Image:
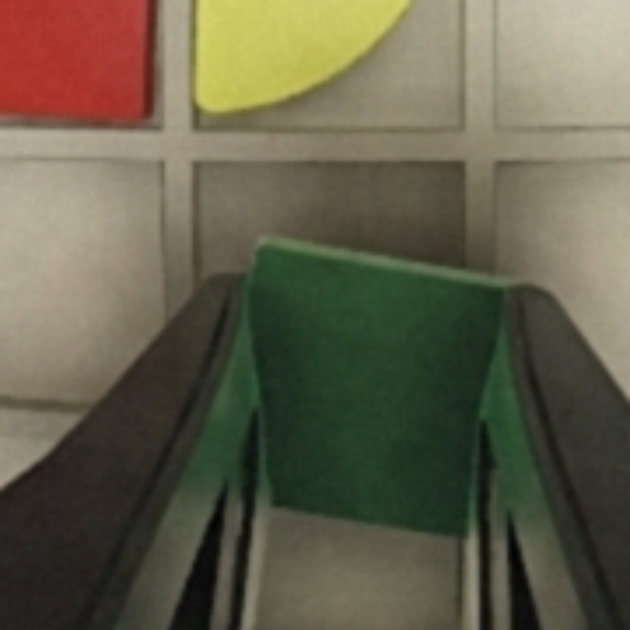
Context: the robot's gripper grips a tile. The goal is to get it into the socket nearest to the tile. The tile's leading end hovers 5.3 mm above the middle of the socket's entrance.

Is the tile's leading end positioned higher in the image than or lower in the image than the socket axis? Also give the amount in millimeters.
7.4 mm lower
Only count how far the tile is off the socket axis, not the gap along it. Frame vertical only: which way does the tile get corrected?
Toward the top
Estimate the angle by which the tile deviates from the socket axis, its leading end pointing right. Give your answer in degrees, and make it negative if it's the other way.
-0.3
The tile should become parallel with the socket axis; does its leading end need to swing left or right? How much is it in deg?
0.3° right
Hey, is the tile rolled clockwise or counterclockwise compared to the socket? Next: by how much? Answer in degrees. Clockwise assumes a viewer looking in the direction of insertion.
10.7° clockwise
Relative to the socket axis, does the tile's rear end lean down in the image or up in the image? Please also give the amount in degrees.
1.9° down
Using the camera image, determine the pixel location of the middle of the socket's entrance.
(328, 296)
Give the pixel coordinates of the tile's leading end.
(371, 383)
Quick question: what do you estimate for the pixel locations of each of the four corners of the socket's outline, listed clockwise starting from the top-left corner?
(192, 162), (463, 162), (462, 422), (199, 419)
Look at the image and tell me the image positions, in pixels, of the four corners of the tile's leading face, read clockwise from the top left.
(261, 232), (528, 280), (475, 520), (220, 476)
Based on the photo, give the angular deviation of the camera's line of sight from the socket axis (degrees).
12.7
